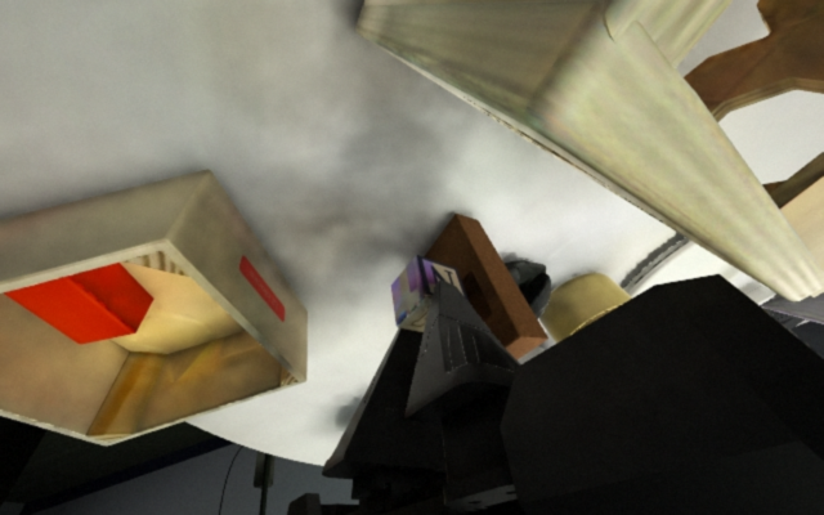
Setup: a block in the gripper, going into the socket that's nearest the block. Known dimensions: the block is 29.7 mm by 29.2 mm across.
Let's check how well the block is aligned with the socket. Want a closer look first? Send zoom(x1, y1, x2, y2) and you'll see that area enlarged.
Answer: zoom(360, 210, 540, 390)
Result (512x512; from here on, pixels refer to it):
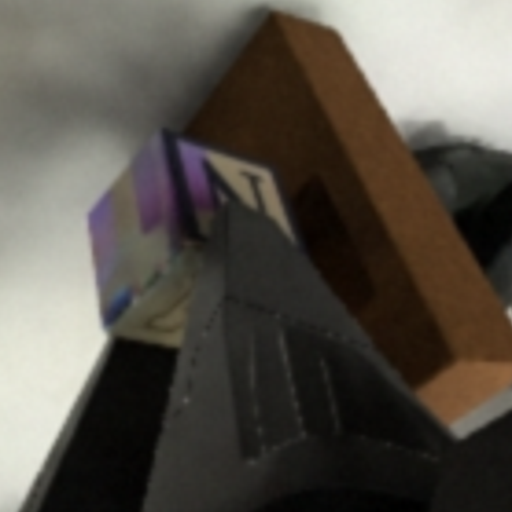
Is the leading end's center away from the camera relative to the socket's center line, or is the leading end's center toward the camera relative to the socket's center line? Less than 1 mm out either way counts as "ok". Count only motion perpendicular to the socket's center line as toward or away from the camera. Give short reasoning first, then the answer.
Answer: Leading end at [253, 261], socket at [300, 272]
Gap along the axis ≈ 16.2 mm
Pushed straight in, it lands at [313, 268]
Its miss has a component of 12.5 px toward the camera
Scale that way ≈ 3.11 px/mm
Offset = 12.5 / 3.11 = 4.0 mm
Final answer: toward
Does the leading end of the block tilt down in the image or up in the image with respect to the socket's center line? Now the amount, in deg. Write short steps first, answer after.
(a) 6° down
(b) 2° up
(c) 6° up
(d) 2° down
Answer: Leading end at [253, 261]
30 mm back along its center line: [130, 227]
If it were straight, that would be at [126, 244]
The difference has a component of 16.4 px up in the image
At about 5.33 px/mm, that's 16.4 / 5.33 = 3.1 mm
Its back end leans asin(3.1 / 30) = 6° that way, so its leading end points down in the image
Final answer: a
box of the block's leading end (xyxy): [199, 164, 321, 359]
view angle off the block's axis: 52°
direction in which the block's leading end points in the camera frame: [0.84, 0.28, 0.47]
